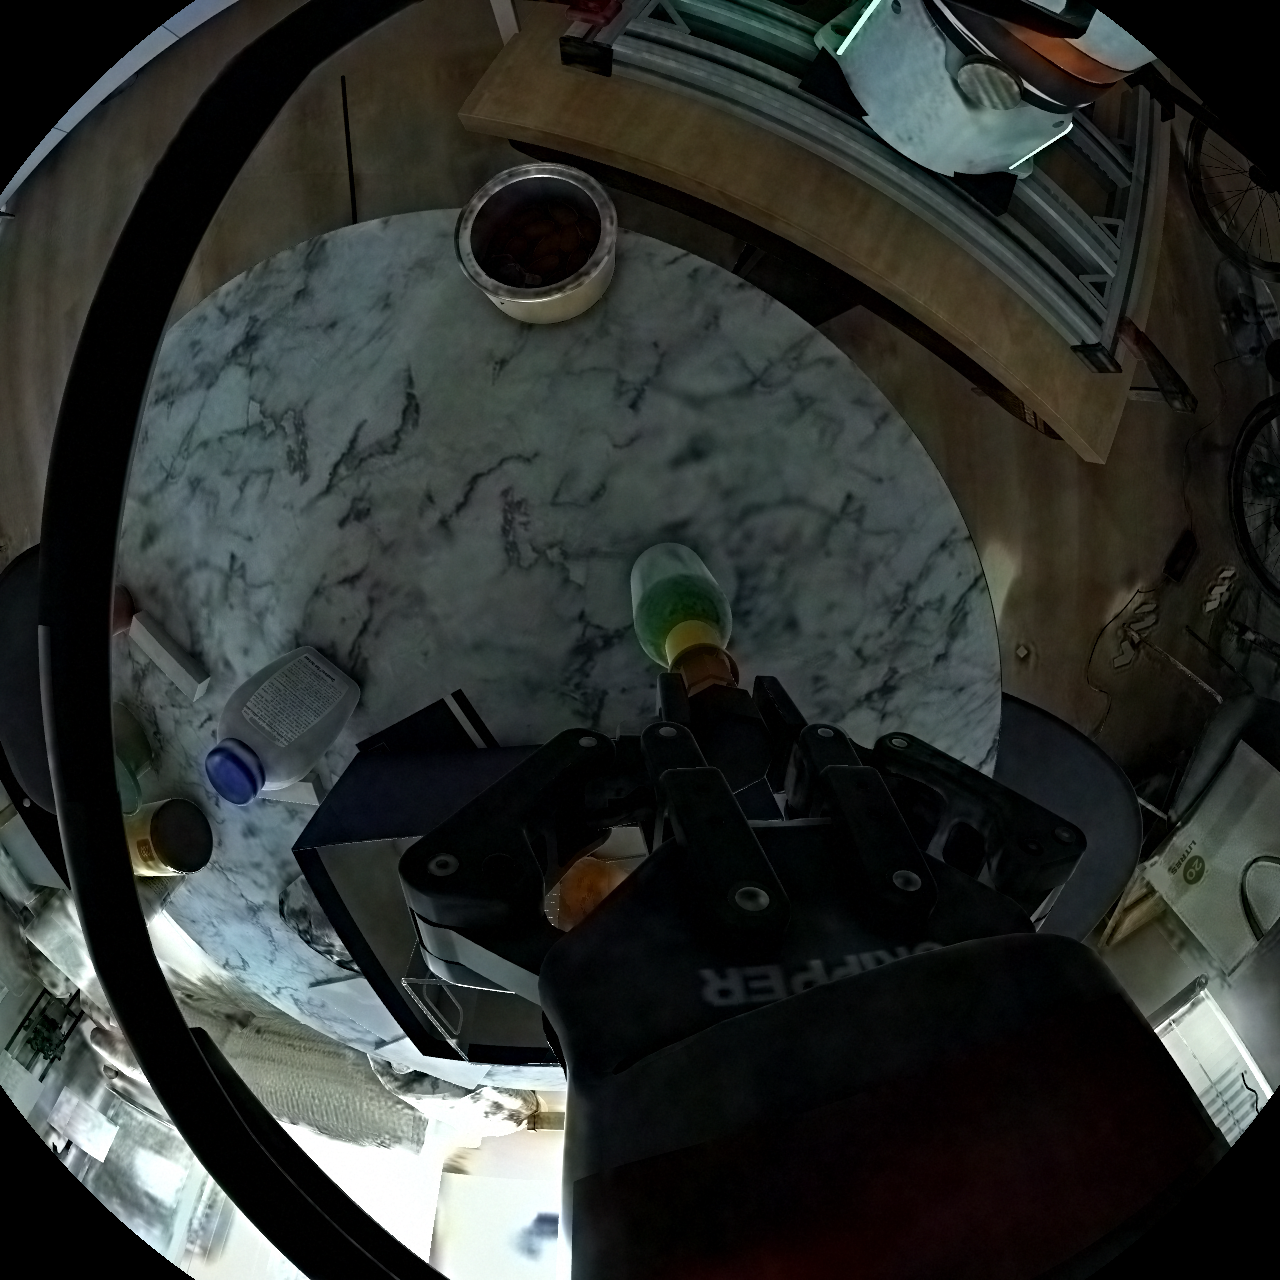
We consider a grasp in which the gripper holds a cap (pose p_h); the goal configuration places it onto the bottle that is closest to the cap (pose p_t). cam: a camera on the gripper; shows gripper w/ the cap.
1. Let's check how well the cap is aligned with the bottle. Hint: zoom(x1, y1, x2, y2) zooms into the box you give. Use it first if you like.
zoom(620, 620, 780, 780)
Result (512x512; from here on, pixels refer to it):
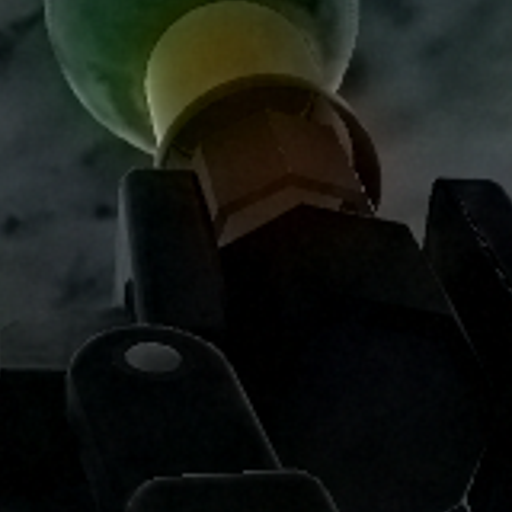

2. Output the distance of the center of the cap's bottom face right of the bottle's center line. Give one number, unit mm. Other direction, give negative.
-0.1

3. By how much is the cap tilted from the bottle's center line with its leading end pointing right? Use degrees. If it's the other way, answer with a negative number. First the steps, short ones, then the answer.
Leading end at [312, 321]
20 mm back along its center line: [350, 432]
If it were straight, that would be at [350, 434]
The difference has a component of 1.0 px right
At about 11.64 px/mm, that's 1.0 / 11.64 = 0.1 mm
Its rear end leans asin(0.1 / 20) = 0° that way
So: 0

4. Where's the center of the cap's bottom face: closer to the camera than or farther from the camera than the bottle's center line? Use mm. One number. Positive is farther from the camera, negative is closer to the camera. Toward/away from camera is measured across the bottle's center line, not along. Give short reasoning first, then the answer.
Leading end at [312, 321], bottle at [294, 266]
Gap along the axis ≈ 19.2 mm
Pushed straight on, it lands at [282, 234]
Its miss has a component of 34.5 px closer to the camera
Scale that way ≈ 8.23 px/mm
Offset = 34.5 / 8.23 = 4.2 mm
So: -4.2

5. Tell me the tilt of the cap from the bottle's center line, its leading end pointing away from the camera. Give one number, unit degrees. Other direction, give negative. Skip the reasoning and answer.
+1

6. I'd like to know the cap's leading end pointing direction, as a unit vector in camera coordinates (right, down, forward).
[-0.04, -0.34, 0.94]

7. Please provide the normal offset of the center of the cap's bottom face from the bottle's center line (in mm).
4.2 mm
